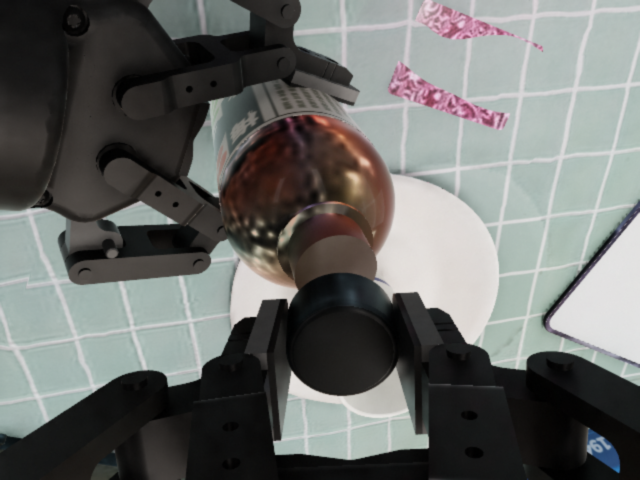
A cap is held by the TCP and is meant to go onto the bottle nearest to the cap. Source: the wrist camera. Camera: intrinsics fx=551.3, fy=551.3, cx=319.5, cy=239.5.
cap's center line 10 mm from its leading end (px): (342, 339)
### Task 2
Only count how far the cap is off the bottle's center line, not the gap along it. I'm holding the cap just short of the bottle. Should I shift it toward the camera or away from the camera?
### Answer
I should shift it toward the camera.
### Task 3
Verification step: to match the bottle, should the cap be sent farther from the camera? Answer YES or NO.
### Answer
NO
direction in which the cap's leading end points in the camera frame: [-0.01, -0.43, 0.90]
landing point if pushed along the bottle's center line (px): (332, 298)
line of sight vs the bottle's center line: 36°
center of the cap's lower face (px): (340, 318)
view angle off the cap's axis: 34°
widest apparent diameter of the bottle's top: 85 px
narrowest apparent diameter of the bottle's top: 69 px
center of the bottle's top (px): (336, 272)
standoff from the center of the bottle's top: 10 mm
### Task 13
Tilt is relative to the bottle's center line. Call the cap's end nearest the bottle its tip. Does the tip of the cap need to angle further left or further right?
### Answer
Further left
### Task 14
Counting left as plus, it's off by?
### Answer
4 mm
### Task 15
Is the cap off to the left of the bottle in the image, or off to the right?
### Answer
It's off to the left.
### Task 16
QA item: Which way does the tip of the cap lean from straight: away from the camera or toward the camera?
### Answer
The tip leans 8° away from the camera.
